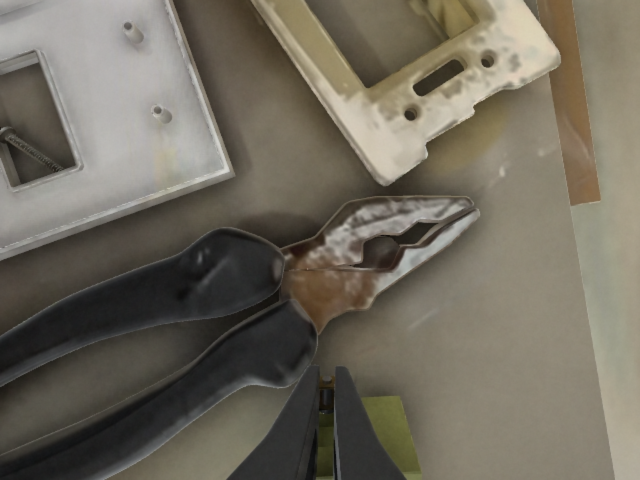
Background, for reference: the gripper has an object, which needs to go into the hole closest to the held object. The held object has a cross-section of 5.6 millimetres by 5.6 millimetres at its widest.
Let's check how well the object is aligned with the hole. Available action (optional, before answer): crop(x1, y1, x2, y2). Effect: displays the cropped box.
crop(250, 310, 420, 480)
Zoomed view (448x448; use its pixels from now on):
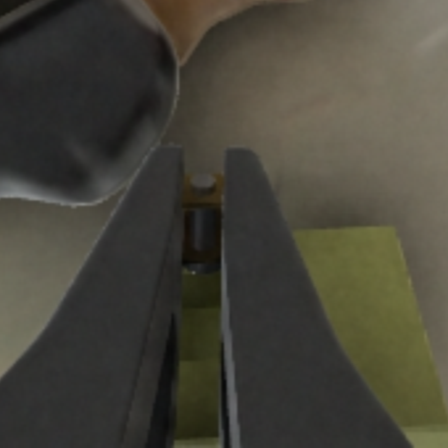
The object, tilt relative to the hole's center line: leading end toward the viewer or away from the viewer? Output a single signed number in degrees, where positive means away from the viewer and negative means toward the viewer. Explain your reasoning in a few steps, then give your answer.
Leading end at [203, 266]
10 mm back along its center line: [202, 182]
If it were straight, that would be at [202, 197]
The difference has a component of 17.1 px away from the viewer
At about 7.49 px/mm, that's 17.1 / 7.49 = 2.3 mm
Its rear end leans asin(2.3 / 10) = 13° that way, so its leading end points toward the viewer
So: -13
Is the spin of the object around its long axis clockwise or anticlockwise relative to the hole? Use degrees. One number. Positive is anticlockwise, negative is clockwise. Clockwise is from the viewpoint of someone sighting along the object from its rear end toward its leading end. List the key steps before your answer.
Across its leading end, its midline runs from [180, 267] to [227, 266]
Matched to the hole, that would run from [180, 267] to [227, 266]
So it's rolled about 0°
So: 0
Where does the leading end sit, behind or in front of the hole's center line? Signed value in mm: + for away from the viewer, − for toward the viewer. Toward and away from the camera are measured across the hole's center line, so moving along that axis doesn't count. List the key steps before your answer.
Leading end at [203, 266], hole at [205, 314]
Gap along the axis ≈ 11.5 mm
Pushed straight in, it lands at [204, 339]
Its miss has a component of 25.6 px toward the viewer
Scale that way ≈ 7.93 px/mm
Offset = 25.6 / 7.93 = 3.2 mm
So: -3.2
